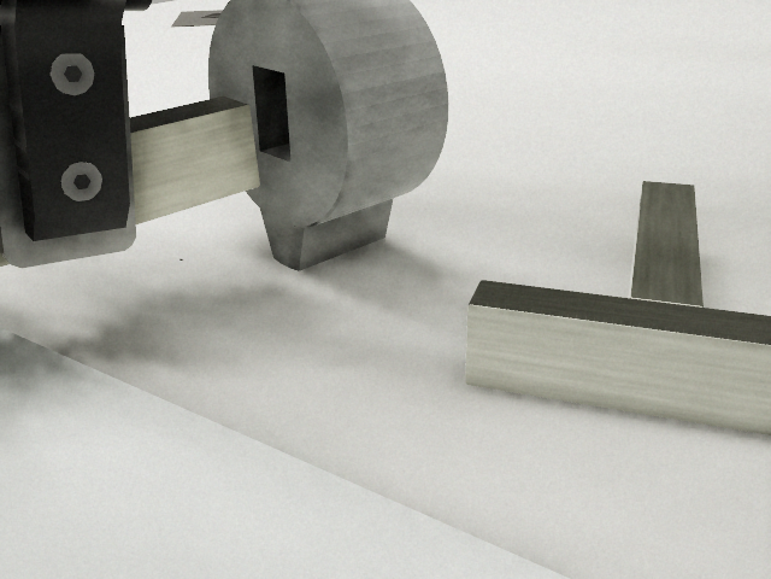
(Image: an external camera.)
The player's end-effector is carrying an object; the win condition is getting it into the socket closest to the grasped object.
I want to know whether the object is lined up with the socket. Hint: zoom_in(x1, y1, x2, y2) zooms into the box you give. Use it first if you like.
zoom_in(80, 0, 370, 290)
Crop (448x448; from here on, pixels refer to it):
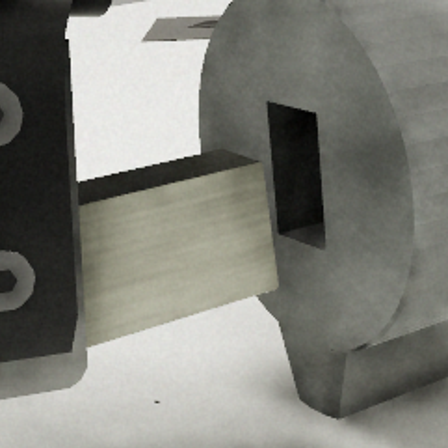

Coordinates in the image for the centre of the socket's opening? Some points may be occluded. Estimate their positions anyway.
(296, 176)

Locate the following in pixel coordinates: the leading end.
(252, 218)

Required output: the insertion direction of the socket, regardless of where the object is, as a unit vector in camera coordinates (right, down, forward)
[0.73, -0.32, 0.61]

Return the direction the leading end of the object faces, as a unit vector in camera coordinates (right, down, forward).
[0.77, -0.34, 0.54]

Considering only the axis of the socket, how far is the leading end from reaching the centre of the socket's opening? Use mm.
7 mm

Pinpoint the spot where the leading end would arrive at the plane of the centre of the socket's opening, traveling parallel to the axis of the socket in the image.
(298, 206)

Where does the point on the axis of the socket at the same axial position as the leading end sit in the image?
(249, 186)

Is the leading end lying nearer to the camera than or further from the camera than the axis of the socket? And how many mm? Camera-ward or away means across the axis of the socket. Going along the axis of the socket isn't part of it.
further, 1 mm

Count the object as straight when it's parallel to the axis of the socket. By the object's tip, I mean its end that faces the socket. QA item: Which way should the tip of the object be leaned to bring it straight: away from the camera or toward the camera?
The tip should be leaned 4° away from the camera.

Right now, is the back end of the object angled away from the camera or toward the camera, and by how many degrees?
Away from the camera, 4 degrees
